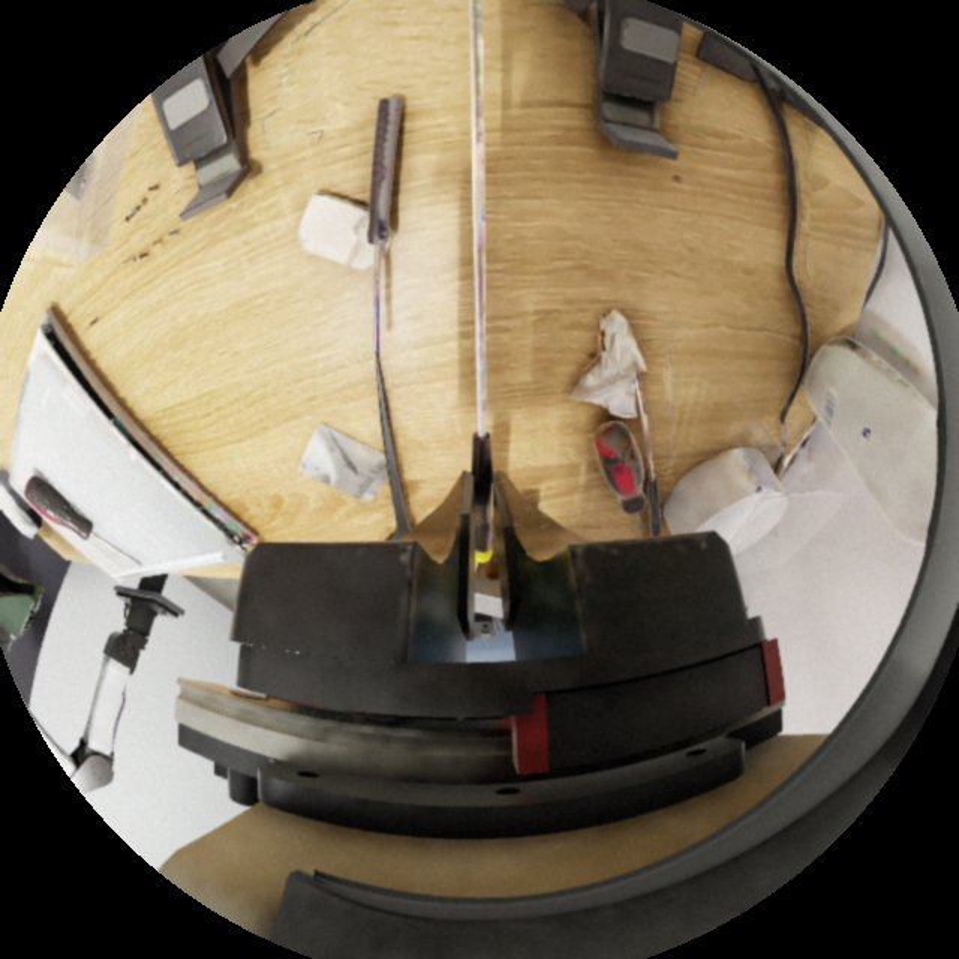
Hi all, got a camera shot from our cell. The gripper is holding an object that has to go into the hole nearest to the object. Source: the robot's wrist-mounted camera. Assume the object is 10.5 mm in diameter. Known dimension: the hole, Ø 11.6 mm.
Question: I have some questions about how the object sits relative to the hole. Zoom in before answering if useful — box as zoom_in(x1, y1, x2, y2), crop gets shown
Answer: zoom_in(400, 490, 550, 640)
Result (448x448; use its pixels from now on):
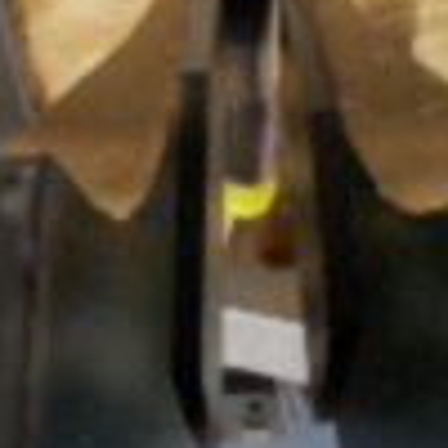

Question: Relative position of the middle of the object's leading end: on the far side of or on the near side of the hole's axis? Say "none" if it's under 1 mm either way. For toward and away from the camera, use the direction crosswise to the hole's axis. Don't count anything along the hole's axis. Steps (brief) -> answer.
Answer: Leading end at [246, 196], hole at [281, 239]
Gap along the axis ≈ 6.2 mm
Pushed straight in, it lands at [247, 212]
Its miss has a component of 27.8 px to the far side
Scale that way ≈ 4.67 px/mm
Offset = 27.8 / 4.67 = 6.0 mm
Final answer: far side

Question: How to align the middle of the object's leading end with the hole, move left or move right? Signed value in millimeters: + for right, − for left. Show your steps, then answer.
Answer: Leading end at [246, 196], hole at [281, 239]
Gap along the axis ≈ 6.2 mm
Pushed straight in, it lands at [247, 212]
Its miss has a component of 33.3 px left
Scale that way ≈ 5.33 px/mm
Offset = 33.3 / 5.33 = 6.2 mm
Final answer: 6.2
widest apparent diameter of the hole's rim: 63 px
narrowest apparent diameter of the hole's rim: 55 px
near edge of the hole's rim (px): [281, 267]
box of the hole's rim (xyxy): [250, 212, 312, 267]
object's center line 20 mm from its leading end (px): [246, 137]
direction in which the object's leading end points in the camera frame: [0.01, 0.67, 0.74]
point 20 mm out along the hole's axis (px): [281, 186]
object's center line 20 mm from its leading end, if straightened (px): [244, 138]
